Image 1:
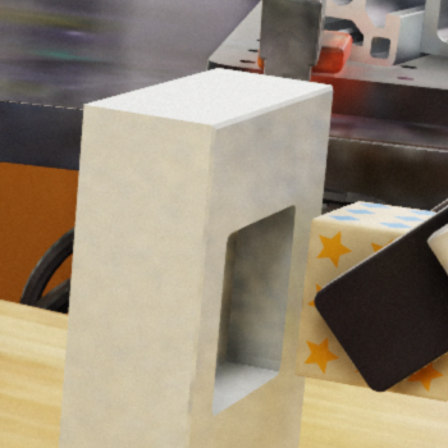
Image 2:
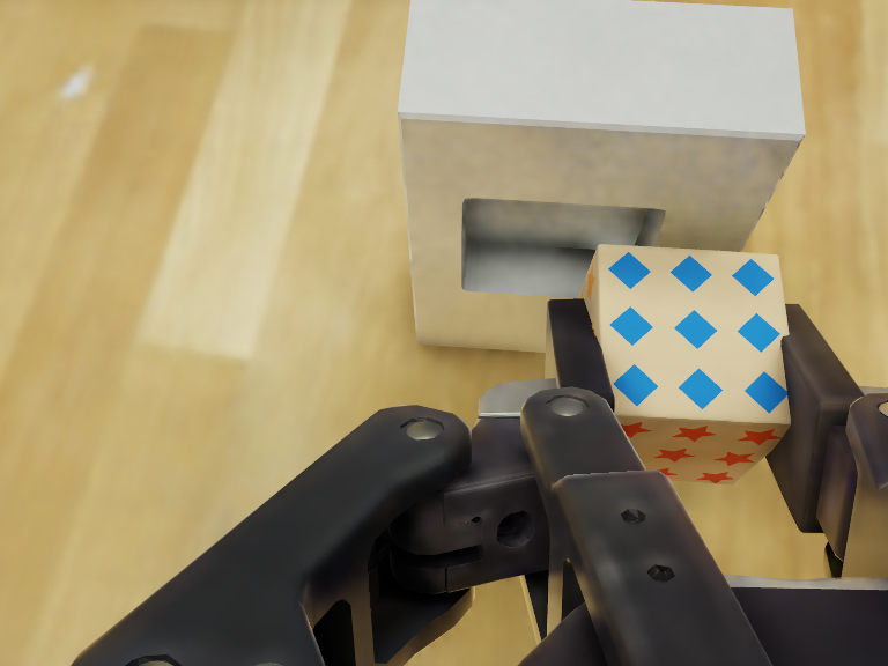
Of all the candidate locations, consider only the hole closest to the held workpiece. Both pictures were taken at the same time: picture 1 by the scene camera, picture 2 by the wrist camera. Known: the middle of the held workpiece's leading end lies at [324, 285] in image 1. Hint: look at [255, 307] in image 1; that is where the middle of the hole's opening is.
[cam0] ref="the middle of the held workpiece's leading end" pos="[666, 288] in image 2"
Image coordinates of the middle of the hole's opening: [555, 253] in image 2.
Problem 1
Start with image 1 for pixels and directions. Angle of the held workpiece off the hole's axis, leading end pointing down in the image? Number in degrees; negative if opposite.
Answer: 1
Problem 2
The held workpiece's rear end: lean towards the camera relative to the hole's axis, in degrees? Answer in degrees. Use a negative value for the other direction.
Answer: 0
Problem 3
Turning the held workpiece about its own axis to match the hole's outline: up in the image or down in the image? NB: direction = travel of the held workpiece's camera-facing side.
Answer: down
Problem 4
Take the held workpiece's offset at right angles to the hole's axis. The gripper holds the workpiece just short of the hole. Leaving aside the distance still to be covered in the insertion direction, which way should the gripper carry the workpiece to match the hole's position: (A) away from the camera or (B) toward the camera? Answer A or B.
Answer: B
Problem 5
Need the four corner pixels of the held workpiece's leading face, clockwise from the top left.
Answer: [305, 217], [357, 199], [342, 348], [290, 376]
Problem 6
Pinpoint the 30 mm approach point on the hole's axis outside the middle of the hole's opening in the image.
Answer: [410, 336]
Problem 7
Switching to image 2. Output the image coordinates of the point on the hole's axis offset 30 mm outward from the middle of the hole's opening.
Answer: [550, 409]
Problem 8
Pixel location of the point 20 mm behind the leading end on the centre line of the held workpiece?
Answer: [670, 393]
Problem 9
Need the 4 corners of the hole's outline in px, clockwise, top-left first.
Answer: [462, 197], [668, 209], [633, 301], [460, 291]
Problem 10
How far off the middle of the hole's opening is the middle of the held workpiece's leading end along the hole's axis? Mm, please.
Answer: 6 mm
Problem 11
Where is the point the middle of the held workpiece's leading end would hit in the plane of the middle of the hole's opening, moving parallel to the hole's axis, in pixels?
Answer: [665, 257]
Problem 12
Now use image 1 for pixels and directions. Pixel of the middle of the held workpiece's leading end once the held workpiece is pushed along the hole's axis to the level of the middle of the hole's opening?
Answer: [293, 279]
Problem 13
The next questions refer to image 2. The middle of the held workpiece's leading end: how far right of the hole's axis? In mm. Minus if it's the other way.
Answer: 20
